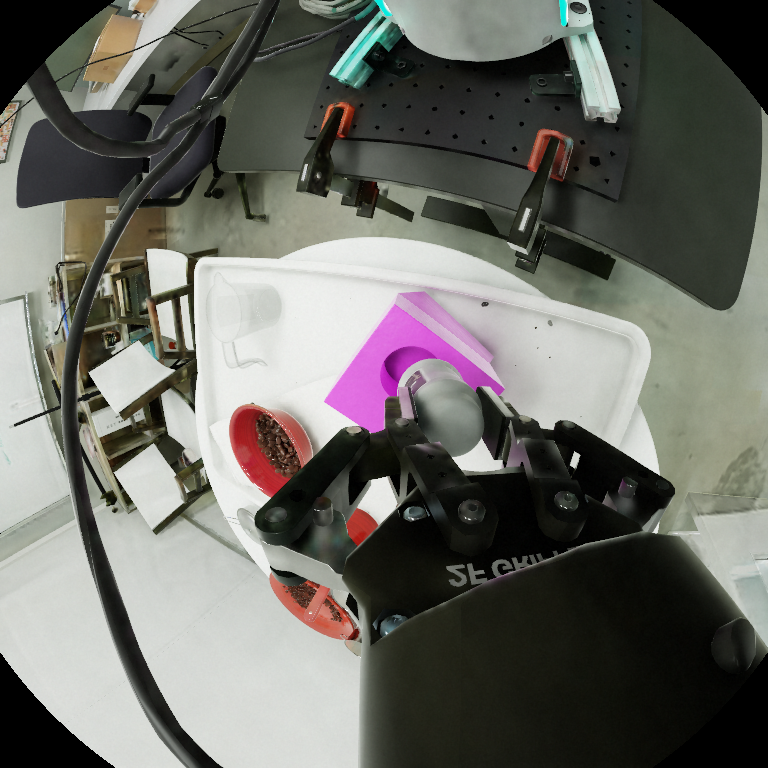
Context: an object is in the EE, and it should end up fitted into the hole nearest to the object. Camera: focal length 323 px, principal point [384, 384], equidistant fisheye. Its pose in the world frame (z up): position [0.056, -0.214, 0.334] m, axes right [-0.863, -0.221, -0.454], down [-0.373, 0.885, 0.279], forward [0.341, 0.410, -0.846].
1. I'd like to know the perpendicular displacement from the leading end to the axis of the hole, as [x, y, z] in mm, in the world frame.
[10.8, 6.4, 4.5]

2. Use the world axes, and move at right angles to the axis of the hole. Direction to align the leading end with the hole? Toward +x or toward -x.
+x

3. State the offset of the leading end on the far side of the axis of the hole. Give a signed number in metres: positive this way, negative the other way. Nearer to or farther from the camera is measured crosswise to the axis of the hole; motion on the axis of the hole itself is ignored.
-0.003

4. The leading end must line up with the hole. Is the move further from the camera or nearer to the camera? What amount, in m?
further, 0.003 m

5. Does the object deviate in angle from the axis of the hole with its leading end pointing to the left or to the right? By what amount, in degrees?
left, 6.6°

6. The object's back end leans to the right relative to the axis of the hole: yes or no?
yes

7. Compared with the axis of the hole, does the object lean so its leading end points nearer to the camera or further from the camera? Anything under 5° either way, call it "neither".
further

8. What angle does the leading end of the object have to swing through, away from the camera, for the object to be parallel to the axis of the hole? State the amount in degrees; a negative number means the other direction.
-10.7

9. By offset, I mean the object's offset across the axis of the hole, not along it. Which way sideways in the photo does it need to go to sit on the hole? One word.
left

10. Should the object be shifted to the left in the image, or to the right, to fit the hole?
It should be shifted to the left.

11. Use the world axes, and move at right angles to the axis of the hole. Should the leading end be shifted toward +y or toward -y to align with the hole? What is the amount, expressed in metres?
+y, 0.006 m

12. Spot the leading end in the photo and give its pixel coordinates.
[431, 392]

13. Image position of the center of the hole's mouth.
[411, 376]

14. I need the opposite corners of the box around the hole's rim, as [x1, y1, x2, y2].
[380, 346, 442, 404]

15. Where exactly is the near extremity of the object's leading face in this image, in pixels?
[428, 358]

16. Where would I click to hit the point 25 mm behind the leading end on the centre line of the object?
[437, 402]

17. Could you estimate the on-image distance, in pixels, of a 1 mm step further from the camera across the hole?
1.2

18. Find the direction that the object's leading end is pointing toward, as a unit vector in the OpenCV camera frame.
[-0.01, -0.22, 0.98]

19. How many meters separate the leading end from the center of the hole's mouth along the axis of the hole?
0.035 m

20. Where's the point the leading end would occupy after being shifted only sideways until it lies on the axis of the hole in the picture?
[411, 396]

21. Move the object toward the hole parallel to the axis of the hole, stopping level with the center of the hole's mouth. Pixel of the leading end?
[428, 372]
